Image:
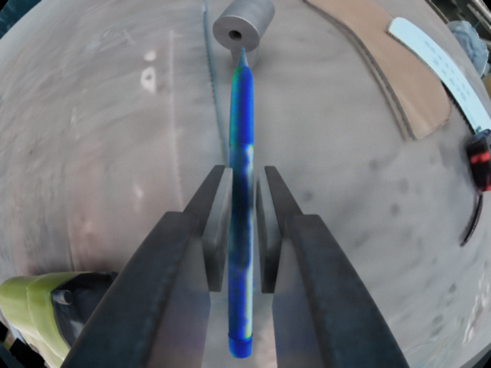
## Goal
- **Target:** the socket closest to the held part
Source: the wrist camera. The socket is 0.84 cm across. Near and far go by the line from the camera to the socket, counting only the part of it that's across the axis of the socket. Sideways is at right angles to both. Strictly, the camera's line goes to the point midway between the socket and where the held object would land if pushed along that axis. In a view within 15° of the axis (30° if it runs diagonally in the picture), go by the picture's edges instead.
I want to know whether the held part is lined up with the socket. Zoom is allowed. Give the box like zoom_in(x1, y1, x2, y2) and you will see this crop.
zoom_in(190, 10, 290, 110)
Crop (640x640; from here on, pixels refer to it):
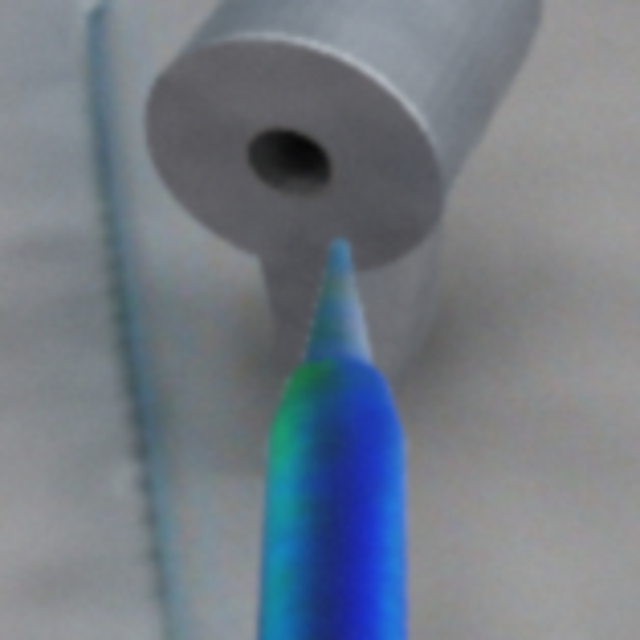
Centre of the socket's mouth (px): (289, 162)
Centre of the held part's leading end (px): (339, 244)
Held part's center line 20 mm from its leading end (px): (336, 404)
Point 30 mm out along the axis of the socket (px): (160, 374)
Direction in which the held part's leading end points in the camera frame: [0.01, -0.99, 0.15]
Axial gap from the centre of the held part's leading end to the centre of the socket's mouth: 8 mm
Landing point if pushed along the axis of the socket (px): (369, 192)
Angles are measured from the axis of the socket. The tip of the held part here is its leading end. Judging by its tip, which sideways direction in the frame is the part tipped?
Left
